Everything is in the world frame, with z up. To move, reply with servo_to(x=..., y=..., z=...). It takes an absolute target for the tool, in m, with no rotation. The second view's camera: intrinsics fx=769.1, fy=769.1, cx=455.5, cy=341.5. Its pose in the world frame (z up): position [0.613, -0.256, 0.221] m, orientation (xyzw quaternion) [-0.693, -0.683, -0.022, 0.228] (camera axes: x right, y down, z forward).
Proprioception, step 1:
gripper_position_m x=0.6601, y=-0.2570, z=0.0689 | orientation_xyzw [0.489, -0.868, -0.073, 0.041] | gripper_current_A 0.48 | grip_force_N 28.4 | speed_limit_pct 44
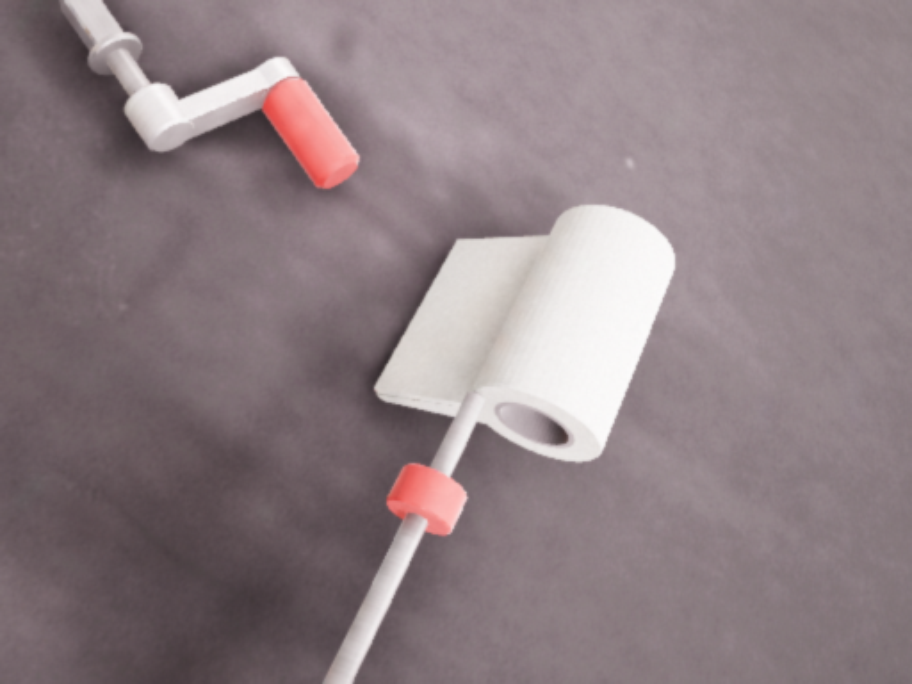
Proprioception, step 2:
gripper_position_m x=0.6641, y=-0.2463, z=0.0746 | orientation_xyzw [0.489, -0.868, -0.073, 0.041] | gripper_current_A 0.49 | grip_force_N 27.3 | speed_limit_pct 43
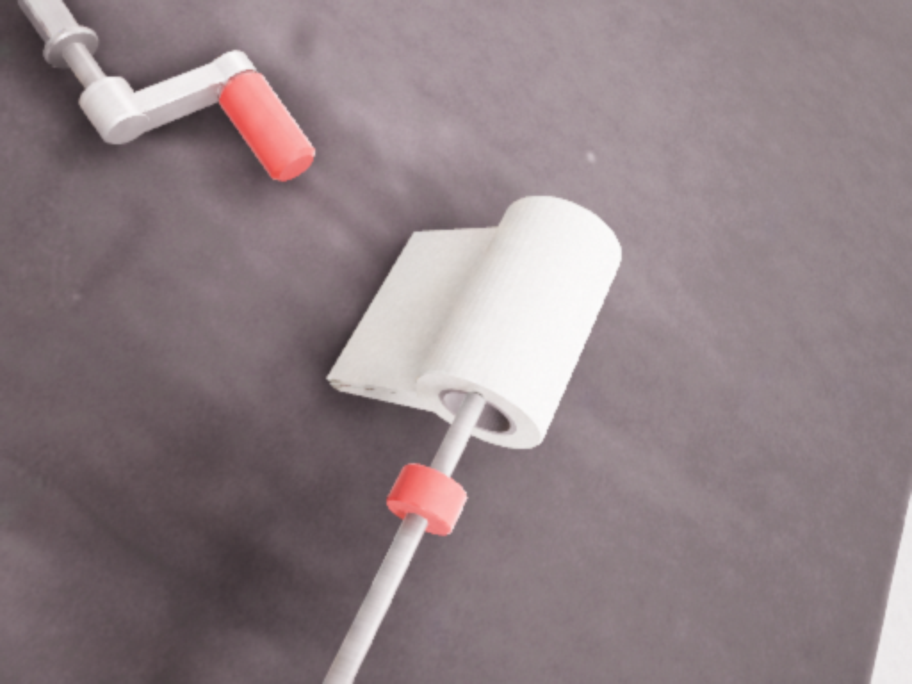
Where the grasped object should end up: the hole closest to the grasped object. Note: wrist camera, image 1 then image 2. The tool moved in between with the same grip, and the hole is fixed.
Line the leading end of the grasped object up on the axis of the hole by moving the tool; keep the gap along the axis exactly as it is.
servo_to(x=0.6662, y=-0.2428, z=0.0648)
